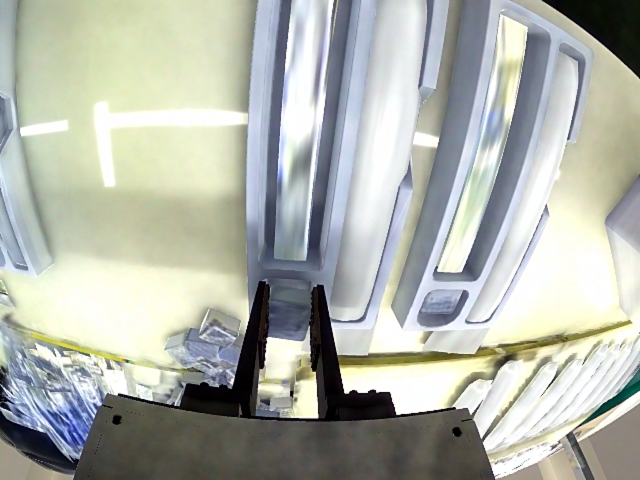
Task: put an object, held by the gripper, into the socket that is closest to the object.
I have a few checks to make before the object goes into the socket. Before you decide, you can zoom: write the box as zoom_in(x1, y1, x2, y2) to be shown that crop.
zoom_in(250, 250, 360, 360)
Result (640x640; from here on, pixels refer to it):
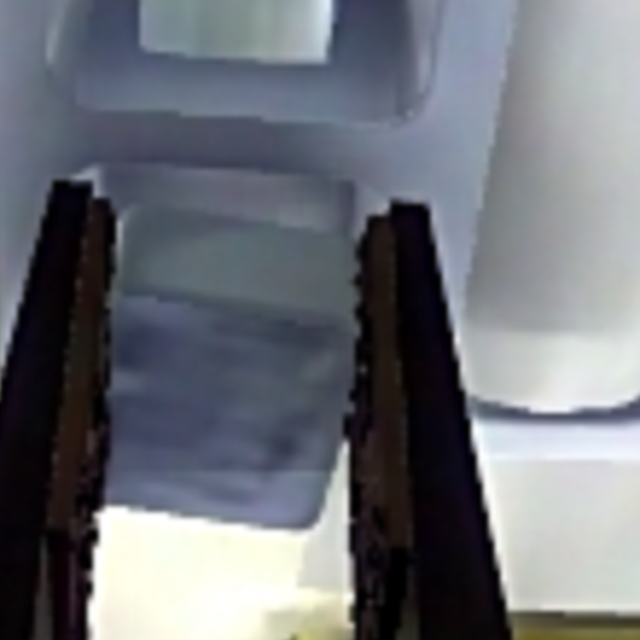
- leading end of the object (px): (224, 320)
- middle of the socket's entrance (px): (221, 294)
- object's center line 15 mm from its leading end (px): (220, 410)
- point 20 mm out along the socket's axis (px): (214, 420)
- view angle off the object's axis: 40 degrees
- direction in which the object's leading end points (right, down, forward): [-0.05, -0.47, 0.88]
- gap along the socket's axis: 0.5 cm
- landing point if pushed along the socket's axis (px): (225, 293)
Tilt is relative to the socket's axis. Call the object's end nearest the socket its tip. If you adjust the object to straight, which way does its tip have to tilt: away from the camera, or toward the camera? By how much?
Toward the camera, 4 degrees
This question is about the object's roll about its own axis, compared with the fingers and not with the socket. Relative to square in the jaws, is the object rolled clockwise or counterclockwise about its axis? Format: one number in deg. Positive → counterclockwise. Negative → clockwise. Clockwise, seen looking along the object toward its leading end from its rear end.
-7
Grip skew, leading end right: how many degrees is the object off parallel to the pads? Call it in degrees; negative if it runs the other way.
0
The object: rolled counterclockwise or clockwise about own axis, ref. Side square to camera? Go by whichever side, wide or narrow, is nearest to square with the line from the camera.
clockwise
